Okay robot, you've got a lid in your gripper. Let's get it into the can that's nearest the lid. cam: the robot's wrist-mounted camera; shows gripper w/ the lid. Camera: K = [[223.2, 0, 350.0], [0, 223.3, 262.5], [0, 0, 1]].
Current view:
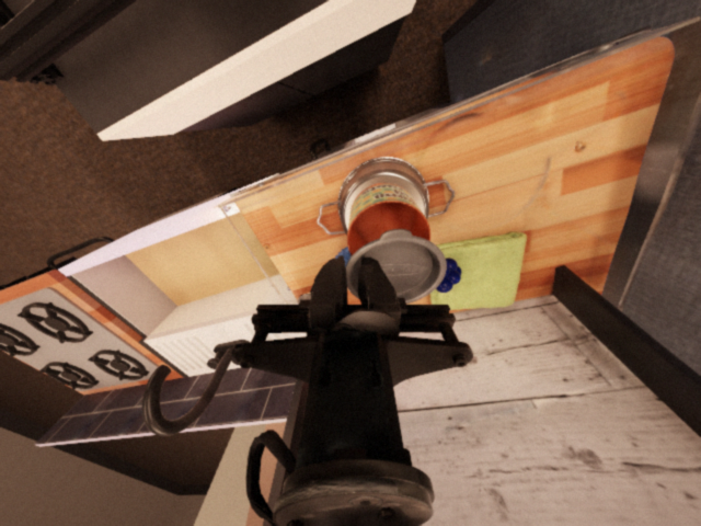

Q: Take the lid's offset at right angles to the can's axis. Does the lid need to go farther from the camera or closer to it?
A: Closer to the camera, by 6.9 mm.
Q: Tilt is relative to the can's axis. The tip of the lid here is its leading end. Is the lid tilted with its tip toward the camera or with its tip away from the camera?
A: It's tilted 11.0° with its tip toward the camera.
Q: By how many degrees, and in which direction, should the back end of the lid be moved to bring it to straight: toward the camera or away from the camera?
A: 11.0°, toward the camera
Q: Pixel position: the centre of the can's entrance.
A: (388, 241)
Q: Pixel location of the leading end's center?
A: (392, 269)
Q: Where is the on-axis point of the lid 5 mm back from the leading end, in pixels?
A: (394, 275)
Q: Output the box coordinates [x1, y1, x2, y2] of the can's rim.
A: [348, 201, 428, 273]
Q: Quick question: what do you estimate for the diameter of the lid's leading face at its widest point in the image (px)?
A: 81
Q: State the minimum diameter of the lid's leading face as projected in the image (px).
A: 56
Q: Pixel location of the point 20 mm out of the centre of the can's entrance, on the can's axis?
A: (390, 254)
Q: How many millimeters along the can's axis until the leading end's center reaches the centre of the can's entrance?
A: 28.3 mm
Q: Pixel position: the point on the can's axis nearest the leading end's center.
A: (391, 261)
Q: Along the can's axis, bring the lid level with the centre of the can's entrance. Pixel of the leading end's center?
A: (389, 248)
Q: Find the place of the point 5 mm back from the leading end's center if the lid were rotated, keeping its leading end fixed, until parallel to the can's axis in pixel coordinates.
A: (393, 274)
